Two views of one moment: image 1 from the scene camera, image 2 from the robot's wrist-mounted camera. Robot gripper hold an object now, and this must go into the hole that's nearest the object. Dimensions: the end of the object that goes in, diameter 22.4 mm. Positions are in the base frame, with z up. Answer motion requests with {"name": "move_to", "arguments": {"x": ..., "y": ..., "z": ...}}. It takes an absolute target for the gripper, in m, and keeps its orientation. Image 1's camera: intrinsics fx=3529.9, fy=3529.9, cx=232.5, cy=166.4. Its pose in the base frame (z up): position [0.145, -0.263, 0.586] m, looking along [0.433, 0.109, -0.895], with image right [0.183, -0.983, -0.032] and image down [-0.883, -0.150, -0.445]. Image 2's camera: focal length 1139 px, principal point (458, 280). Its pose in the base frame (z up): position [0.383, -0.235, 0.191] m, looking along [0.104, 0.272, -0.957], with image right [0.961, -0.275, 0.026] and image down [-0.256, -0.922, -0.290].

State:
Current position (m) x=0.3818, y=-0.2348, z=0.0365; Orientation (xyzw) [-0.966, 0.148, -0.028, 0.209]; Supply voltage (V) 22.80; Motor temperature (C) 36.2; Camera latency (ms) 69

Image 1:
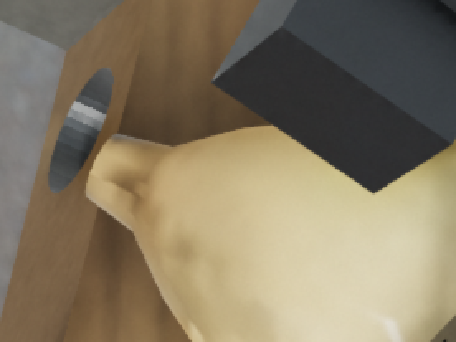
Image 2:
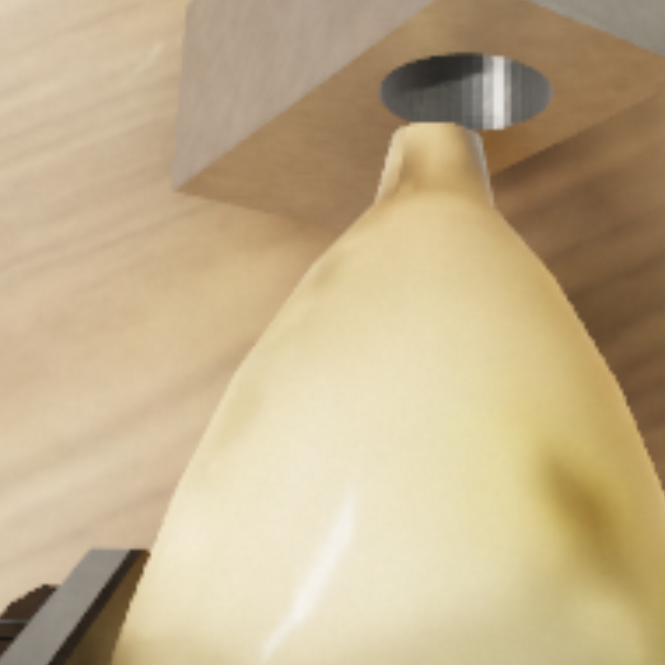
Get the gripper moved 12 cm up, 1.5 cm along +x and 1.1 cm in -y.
{"name": "move_to", "arguments": {"x": 0.3968, "y": -0.2458, "z": 0.1565}}
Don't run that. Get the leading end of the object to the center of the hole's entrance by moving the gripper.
{"name": "move_to", "arguments": {"x": 0.3868, "y": -0.2310, "z": 0.0380}}
